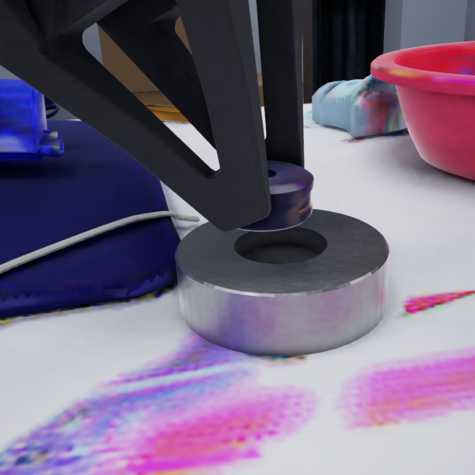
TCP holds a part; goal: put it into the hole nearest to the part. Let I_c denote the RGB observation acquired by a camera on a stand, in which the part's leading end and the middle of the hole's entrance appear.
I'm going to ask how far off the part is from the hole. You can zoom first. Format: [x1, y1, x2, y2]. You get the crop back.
[190, 140, 420, 370]
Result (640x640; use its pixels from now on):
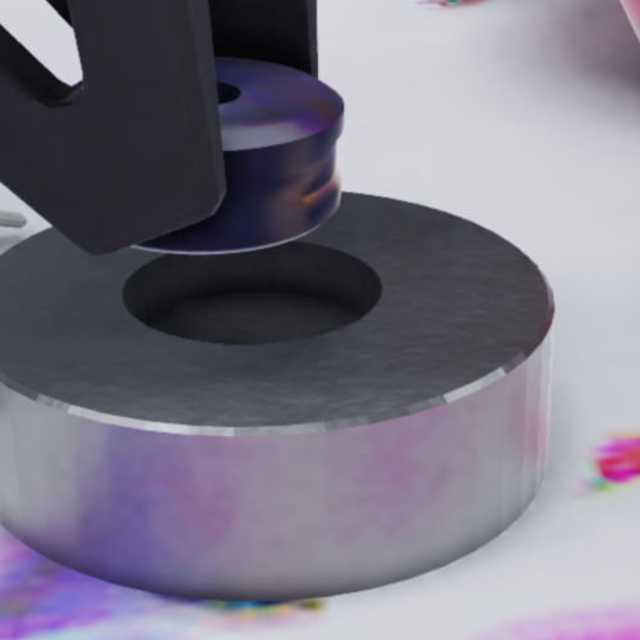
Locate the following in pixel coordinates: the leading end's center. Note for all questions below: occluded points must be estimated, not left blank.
[199, 202]
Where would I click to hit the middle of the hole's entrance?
[251, 287]
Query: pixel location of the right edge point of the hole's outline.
[381, 283]
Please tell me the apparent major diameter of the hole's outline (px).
260
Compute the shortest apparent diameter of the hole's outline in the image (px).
105
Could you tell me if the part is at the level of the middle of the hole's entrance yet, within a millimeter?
No
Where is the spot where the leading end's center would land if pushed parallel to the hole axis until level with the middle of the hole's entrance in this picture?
[205, 336]
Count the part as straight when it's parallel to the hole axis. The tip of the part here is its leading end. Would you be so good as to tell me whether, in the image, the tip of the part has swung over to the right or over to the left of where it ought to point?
It has swung 2° over to the left.
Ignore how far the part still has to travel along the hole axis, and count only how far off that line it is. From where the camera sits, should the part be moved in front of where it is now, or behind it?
behind
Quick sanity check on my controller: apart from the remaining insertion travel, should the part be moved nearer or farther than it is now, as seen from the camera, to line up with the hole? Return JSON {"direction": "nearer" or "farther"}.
{"direction": "farther"}
